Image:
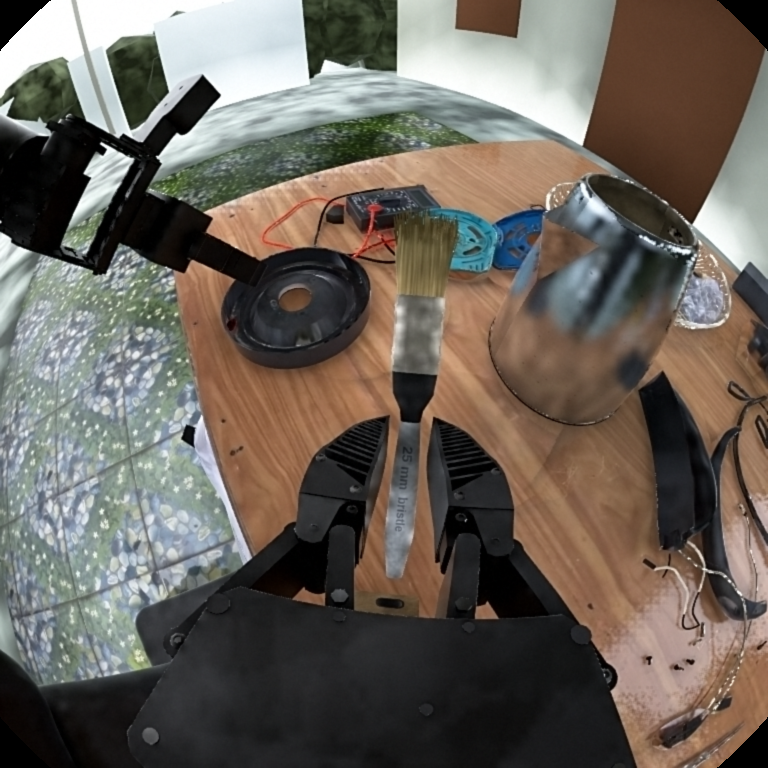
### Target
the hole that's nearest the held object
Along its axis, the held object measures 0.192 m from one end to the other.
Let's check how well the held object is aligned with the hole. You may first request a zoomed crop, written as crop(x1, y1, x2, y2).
crop(320, 500, 440, 620)
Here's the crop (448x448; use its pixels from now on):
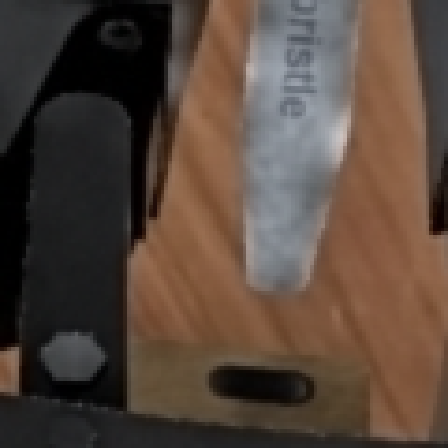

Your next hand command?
Tilt the held object's rear end 12° to the far side, pivoting on its leading end. Then guide it straight in.

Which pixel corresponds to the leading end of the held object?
(277, 280)

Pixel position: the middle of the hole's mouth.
(261, 384)

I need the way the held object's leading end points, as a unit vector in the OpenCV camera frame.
[-0.07, 0.98, 0.19]

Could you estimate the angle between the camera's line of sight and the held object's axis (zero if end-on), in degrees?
48

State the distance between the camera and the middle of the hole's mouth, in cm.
22.1 cm

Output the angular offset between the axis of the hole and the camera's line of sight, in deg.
55

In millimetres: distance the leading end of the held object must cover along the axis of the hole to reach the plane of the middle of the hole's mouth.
20.3 mm

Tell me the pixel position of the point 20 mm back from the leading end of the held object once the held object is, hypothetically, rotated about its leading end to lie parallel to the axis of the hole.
(290, 168)

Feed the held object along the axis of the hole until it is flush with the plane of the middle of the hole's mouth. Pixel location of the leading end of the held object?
(263, 383)

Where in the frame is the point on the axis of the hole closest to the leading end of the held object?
(274, 281)
